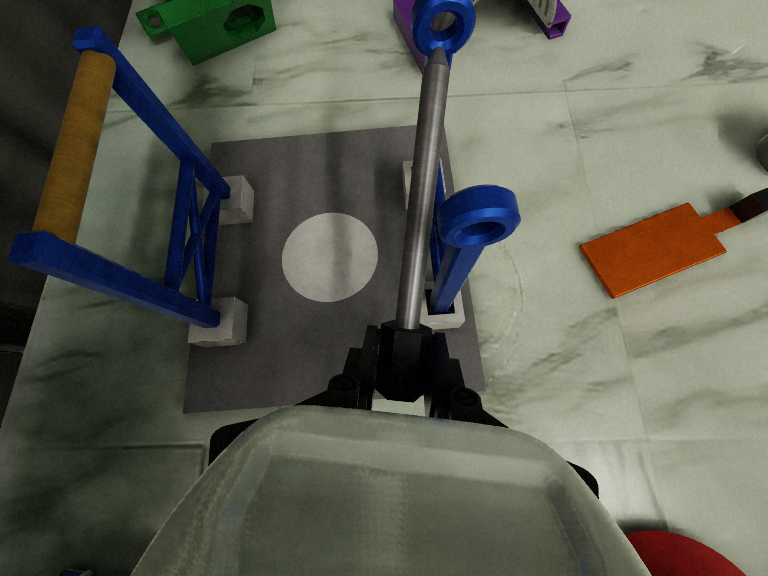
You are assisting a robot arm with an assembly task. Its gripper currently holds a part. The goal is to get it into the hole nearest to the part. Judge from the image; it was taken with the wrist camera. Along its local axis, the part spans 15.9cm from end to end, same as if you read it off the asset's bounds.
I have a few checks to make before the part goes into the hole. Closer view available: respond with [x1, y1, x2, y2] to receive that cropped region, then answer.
[330, 0, 510, 180]
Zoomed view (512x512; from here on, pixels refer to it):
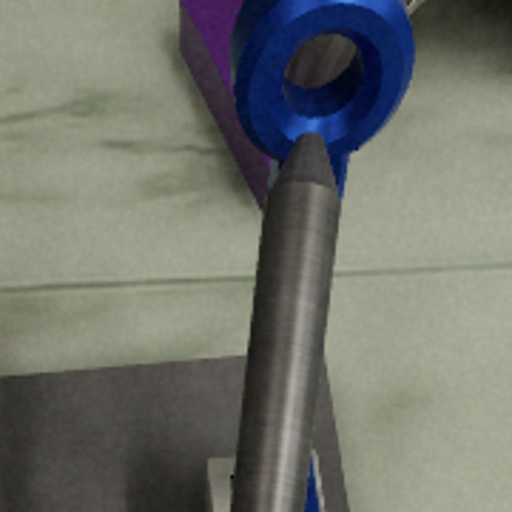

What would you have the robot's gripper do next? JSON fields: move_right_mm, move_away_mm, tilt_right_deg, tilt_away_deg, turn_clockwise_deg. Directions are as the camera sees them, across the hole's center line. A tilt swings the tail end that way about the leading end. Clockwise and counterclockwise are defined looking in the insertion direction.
{"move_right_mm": 3.4, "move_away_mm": 0.2, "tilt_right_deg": 17, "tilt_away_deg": -22, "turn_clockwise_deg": 0}
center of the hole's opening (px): (324, 89)
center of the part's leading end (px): (310, 138)
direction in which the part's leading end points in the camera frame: [0.10, -0.99, -0.14]
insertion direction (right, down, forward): [-0.07, -0.95, 0.31]
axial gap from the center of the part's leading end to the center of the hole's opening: 9 mm
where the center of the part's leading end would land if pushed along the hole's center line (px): (303, 96)
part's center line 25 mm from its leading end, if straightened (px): (330, 263)
